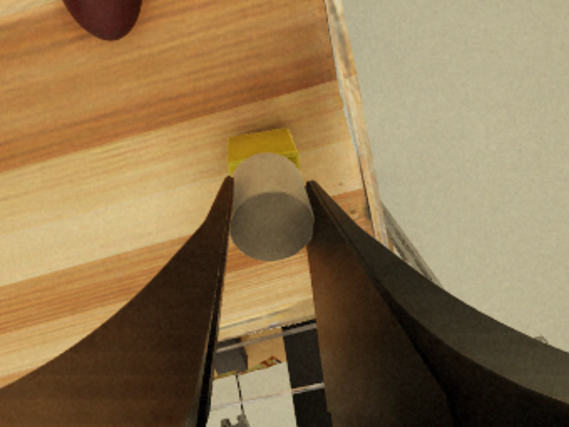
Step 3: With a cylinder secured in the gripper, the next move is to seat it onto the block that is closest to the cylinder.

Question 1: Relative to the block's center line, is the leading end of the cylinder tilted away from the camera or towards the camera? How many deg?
0°
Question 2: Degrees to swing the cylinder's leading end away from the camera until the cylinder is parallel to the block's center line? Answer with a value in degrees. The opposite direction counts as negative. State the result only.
0
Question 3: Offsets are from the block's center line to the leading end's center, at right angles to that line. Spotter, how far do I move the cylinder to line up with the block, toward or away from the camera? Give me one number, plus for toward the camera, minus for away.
-3.2 mm
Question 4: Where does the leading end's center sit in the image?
[266, 184]
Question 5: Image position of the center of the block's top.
[267, 188]
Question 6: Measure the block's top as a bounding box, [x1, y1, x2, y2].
[226, 151, 305, 222]
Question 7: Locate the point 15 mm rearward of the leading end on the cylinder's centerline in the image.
[268, 204]
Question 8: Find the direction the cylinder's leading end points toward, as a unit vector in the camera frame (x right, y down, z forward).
[-0.06, -0.39, 0.92]
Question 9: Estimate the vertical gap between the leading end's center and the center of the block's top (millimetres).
2.4
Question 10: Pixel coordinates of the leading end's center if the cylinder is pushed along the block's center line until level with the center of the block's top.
[265, 181]
